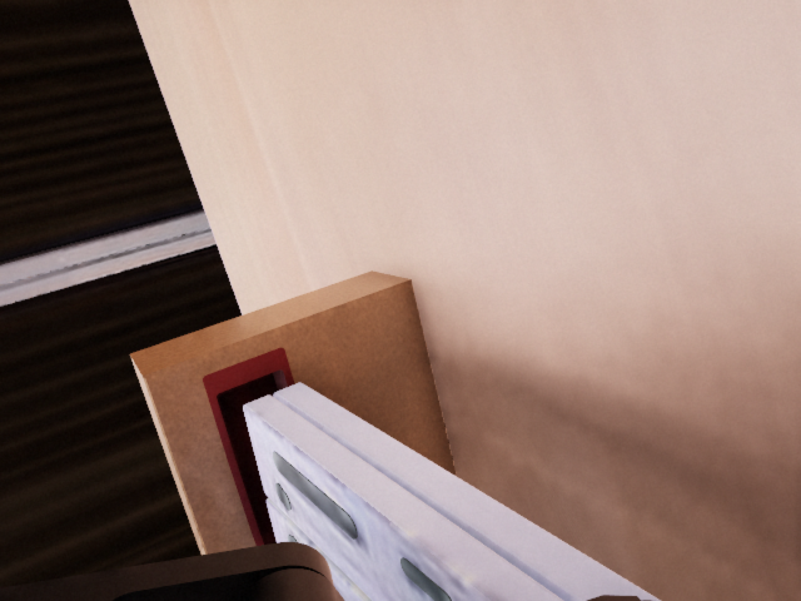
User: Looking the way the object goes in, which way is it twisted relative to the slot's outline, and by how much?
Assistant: Clockwise, 2.3°
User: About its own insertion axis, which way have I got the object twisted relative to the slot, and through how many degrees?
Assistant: Clockwise, through 2.3 degrees.
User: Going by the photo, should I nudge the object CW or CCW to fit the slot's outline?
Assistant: Nudge it 2.3° CCW.
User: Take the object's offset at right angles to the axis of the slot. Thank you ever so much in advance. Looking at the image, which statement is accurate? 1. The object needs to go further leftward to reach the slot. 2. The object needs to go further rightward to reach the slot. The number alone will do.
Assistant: 1
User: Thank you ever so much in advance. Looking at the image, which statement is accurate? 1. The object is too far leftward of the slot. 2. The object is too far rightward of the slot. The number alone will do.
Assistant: 2
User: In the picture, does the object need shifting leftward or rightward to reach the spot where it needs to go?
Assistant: It needs shifting leftward.
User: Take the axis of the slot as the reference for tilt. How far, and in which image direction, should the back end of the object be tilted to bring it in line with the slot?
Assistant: 6.6° to the left
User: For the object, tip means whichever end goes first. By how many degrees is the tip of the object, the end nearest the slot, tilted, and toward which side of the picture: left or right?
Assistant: 6.6° to the left
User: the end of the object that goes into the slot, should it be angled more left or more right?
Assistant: right
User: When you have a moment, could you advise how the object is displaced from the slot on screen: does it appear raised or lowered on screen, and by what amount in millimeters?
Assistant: Lowered, 1.1 mm
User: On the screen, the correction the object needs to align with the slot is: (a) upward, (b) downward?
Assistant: (a) upward
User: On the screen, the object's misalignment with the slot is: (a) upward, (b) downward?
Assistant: (b) downward
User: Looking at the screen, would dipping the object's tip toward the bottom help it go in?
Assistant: Yes
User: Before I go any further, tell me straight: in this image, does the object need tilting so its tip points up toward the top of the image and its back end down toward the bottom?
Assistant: No
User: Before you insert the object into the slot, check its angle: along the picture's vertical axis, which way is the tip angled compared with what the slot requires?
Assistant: Up
